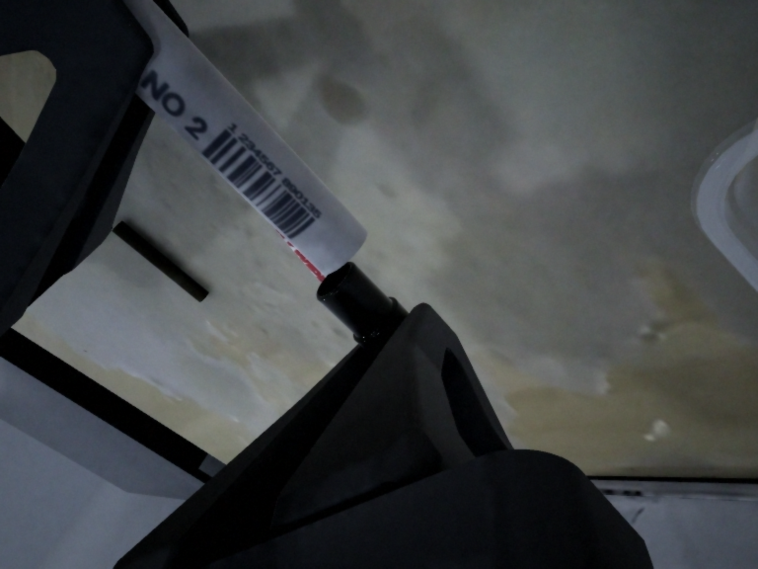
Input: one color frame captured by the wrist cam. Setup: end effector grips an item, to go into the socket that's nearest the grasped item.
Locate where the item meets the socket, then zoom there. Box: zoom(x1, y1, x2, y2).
zoom(250, 180, 440, 370)
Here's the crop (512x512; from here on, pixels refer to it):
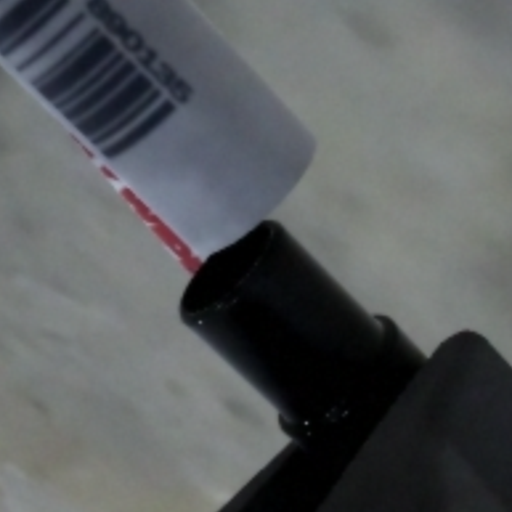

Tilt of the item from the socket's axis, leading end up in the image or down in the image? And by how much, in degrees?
0°
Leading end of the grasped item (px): (225, 267)
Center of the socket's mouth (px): (255, 192)
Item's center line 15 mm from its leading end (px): (341, 378)
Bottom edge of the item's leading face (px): (176, 317)
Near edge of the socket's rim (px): (272, 207)
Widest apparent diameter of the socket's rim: 144 px
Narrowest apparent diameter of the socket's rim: 42 px
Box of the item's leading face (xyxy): [174, 215, 277, 320]
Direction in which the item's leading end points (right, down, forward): [-0.65, -0.66, -0.39]
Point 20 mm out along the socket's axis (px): (406, 346)
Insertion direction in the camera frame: [-0.65, -0.66, -0.38]
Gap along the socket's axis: 3 mm
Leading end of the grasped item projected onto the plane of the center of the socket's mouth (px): (202, 244)
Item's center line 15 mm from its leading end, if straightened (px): (341, 379)
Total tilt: 1°
